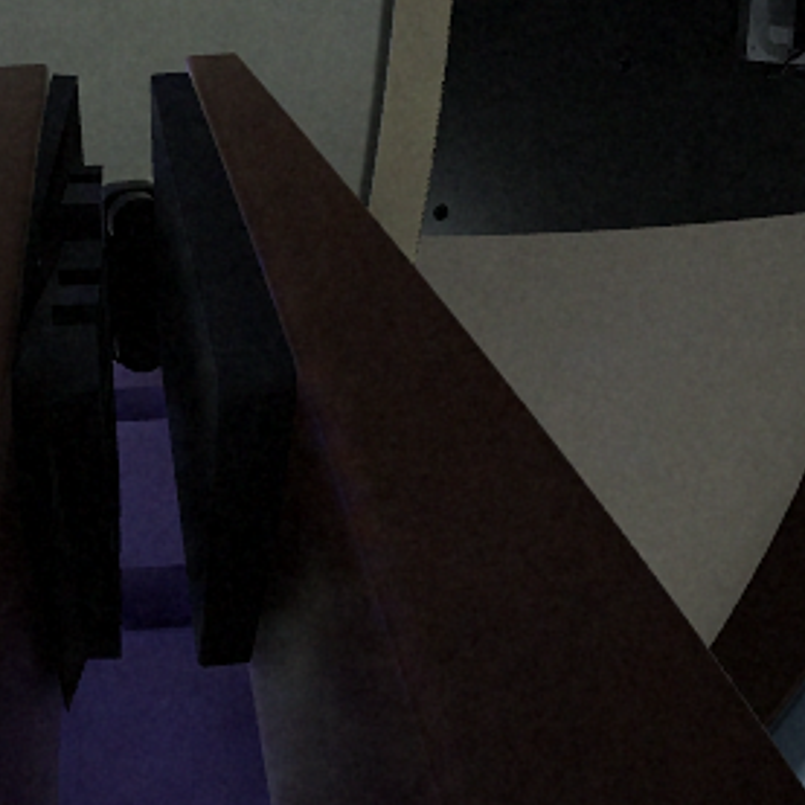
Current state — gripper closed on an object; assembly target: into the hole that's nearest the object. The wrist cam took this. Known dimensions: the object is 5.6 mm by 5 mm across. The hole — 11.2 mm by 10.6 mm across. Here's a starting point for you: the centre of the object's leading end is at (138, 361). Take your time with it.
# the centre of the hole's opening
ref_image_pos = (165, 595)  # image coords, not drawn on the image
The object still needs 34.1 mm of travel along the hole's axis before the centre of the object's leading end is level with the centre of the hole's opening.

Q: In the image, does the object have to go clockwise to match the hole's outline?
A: Yes.
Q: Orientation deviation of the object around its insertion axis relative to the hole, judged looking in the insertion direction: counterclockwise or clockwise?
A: counterclockwise
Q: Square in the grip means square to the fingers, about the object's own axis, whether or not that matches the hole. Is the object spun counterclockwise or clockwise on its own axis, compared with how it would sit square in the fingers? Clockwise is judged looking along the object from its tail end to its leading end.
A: Counterclockwise
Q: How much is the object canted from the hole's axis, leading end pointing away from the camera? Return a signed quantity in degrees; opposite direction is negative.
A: 1
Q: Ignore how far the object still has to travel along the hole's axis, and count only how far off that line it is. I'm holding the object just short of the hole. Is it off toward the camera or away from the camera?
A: It's off toward the camera.
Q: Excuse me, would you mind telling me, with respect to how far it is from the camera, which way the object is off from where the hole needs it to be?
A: Too near the camera
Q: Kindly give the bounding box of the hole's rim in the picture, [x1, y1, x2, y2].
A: [114, 563, 214, 630]
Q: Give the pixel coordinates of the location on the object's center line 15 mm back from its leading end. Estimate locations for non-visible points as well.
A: (132, 211)
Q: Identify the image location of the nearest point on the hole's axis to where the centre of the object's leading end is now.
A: (162, 351)
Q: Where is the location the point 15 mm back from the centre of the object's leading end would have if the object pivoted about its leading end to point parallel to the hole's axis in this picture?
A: (133, 210)
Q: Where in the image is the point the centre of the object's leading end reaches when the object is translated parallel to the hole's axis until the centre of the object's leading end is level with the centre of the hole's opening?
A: (145, 607)
